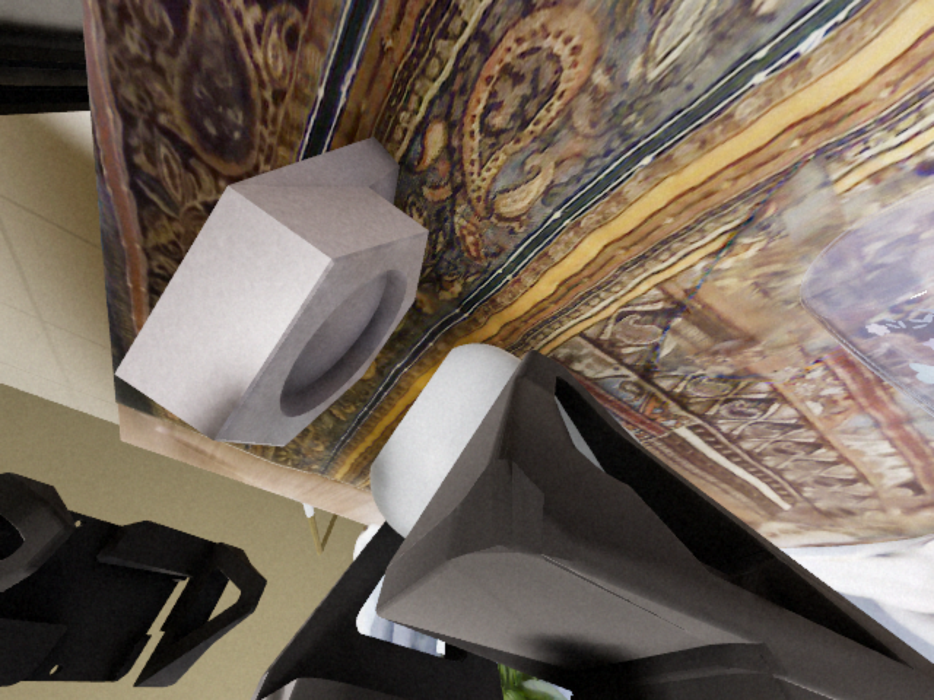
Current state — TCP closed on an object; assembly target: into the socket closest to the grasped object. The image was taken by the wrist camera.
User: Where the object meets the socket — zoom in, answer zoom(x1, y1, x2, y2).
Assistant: zoom(80, 40, 570, 530)
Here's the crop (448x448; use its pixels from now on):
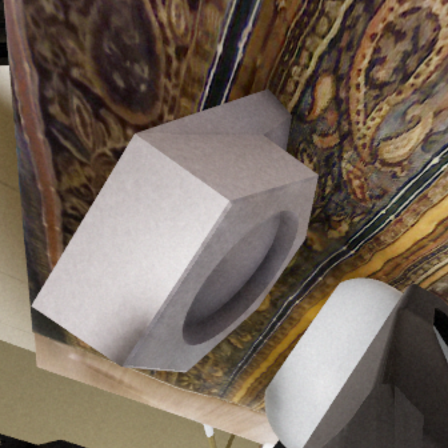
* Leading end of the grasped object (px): x=304, y=333
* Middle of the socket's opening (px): x=250, y=277
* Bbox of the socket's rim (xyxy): [182, 210, 298, 345]
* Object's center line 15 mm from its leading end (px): x=337, y=355
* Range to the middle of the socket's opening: 11.5 cm
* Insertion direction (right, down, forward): [-0.81, -0.58, -0.03]
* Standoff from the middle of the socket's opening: 31.8 mm
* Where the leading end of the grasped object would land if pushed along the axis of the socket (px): x=236, y=285
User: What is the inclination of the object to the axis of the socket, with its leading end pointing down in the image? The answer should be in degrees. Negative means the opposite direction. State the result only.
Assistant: 1
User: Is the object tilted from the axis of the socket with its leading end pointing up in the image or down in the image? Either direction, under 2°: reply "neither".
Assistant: neither
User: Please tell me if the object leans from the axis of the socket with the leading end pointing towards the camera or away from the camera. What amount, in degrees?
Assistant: 0°
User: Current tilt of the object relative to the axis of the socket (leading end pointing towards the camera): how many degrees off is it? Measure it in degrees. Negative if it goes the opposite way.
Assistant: 0
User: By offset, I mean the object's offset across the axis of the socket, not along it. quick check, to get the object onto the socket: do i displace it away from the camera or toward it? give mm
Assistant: away from the camera, 7.9 mm
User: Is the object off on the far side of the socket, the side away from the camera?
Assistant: No
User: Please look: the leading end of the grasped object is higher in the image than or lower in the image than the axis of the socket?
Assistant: Lower
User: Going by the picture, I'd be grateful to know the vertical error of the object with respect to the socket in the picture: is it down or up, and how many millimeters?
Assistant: Down, 5.5 mm
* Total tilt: 1°
